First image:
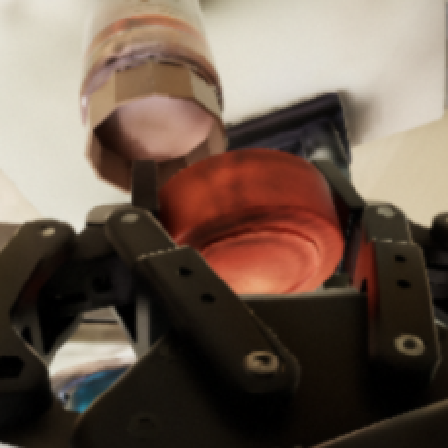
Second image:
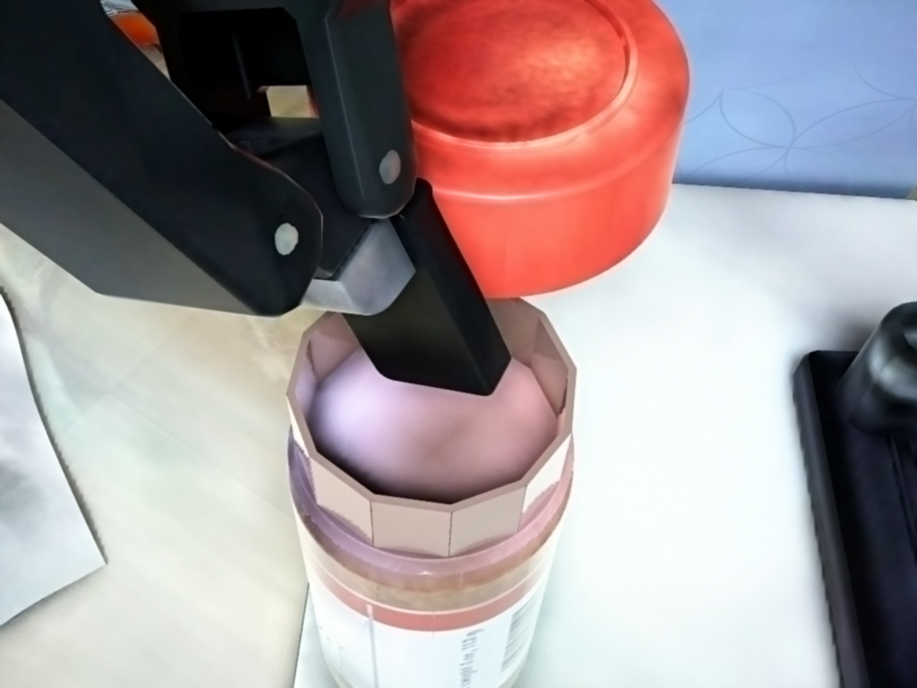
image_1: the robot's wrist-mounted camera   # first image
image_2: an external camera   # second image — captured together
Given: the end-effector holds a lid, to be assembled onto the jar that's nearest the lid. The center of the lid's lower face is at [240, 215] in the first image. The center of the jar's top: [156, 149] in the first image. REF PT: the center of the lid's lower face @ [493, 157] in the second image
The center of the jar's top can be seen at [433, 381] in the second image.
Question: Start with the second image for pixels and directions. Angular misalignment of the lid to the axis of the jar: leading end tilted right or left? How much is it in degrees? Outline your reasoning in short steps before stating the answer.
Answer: Leading end at [493, 157]
20 mm back along its center line: [497, 54]
If it were straight, that would be at [502, 53]
The difference has a component of 4.6 px left
At about 7.17 px/mm, that's 4.6 / 7.17 = 0.6 mm
Its back end leans asin(0.6 / 20) = 2° that way, so its leading end points right
Answer: Right, 2°
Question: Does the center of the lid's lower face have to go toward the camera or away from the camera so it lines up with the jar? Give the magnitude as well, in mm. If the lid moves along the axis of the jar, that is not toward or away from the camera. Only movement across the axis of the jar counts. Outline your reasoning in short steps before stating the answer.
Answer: The second image: leading end at [493, 157], jar at [433, 381]
The first image: leading end at [240, 215], jar at [156, 149]
Let g be the gap along the axis, d the offset away from the second image's camera, and s the offset to the right in the second image
s ≈ 7.4 mm
In the second image it looks 34.9 mm out along the axis: 0.55 g + 0.83 d - 0.03 s = 34.9
In the first image it looks 22.1 mm out along the axis: 0.7 g - 0.21 d + 0.68 s = 22.1
Solving: g = 30.9 mm, d = 21.8 mm
Answer: Toward, 21.8 mm
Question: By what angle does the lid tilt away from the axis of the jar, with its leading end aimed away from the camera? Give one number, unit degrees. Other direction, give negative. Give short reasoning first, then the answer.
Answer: Leading end at [493, 157]
20 mm back along its center line: [497, 54]
If it were straight, that would be at [502, 53]
The difference has a component of 2.0 px toward the camera
At about 4.62 px/mm, that's 2.0 / 4.62 = 0.4 mm
Its back end leans asin(0.4 / 20) = 1° that way, so its leading end points away from the camera
Answer: +1
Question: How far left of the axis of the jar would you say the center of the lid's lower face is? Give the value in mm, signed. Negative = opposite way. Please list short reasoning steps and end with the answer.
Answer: Leading end at [493, 157], jar at [433, 381]
Gap along the axis ≈ 30.8 mm
Pushed straight on, it lands at [482, 283]
Its miss has a component of 42.4 px right
Scale that way ≈ 5.76 px/mm
Offset = 42.4 / 5.76 = 7.4 mm
Answer: -7.4
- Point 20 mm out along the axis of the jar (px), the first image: [161, 194]
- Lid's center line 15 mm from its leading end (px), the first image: [248, 256]
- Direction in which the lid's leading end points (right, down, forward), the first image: [-0.05, -0.70, 0.71]
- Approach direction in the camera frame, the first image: [-0.09, -0.72, 0.69]
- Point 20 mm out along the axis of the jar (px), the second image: [435, 307]
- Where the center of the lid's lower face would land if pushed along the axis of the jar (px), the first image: [224, 143]
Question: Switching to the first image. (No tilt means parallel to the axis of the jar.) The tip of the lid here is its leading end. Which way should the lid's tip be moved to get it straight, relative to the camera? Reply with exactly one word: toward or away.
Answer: toward
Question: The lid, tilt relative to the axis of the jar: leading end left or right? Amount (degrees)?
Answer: Right, 2°
